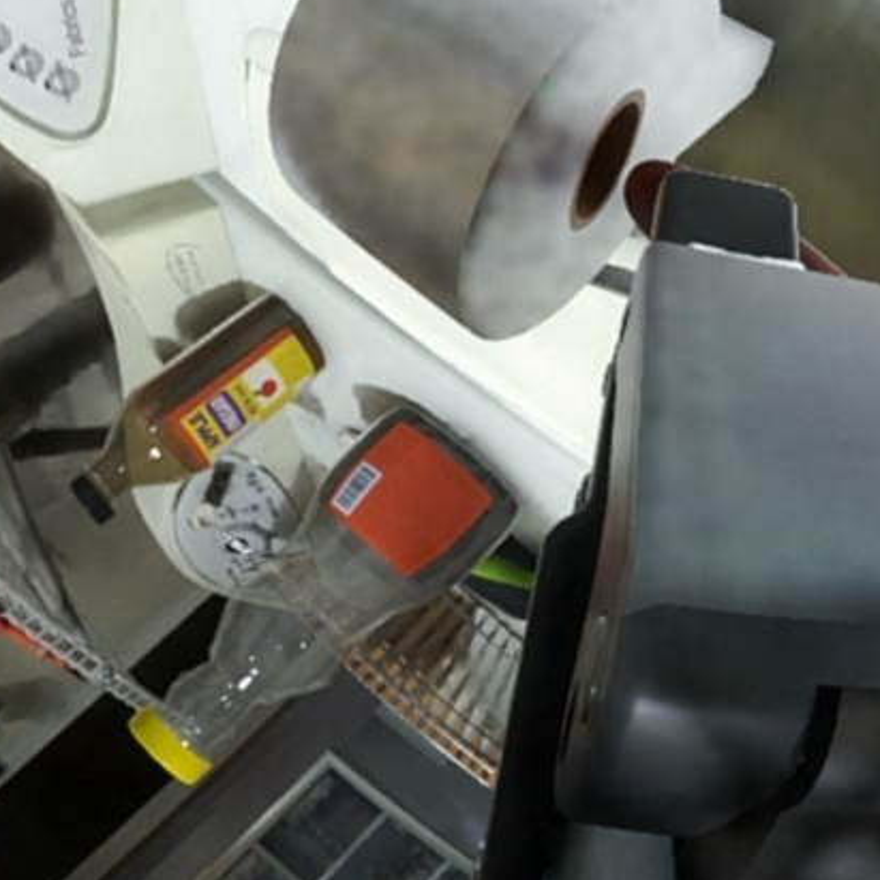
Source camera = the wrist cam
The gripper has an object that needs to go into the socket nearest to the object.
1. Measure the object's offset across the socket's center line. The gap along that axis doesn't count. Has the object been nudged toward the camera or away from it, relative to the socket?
Away from it
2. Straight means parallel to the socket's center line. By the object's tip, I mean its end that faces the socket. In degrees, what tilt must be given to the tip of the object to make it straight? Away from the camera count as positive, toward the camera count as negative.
-5°
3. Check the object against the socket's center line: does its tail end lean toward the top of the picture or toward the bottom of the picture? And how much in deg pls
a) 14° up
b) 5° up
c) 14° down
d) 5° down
d
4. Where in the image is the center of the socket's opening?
[607, 162]
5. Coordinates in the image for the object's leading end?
[628, 175]
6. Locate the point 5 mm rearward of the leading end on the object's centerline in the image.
[649, 190]
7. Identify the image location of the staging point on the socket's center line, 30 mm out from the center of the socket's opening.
[755, 251]
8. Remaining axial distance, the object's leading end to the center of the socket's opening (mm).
2 mm
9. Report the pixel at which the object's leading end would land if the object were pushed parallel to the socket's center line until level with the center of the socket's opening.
[621, 170]
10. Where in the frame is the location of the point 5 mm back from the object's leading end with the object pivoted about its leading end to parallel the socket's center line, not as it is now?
[651, 188]
